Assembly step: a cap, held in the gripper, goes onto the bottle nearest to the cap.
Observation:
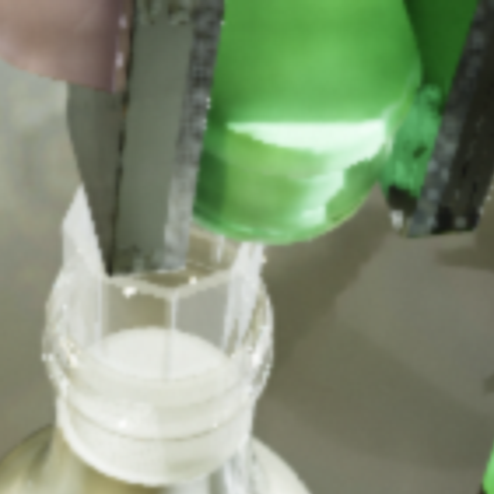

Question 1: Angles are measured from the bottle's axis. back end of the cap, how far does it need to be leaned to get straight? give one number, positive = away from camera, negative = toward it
+12°
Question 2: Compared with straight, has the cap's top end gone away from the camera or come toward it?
Toward
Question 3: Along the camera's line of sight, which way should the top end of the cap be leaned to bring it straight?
Away from the camera
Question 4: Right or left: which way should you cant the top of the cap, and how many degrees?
Left, 6 degrees
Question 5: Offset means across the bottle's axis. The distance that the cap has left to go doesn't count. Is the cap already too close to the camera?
No
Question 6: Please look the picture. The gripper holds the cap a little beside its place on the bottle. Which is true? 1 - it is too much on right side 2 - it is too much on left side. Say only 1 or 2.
1
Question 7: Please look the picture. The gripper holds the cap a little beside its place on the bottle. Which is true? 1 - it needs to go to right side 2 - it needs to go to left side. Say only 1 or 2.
2
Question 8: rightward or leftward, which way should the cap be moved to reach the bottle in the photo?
leftward
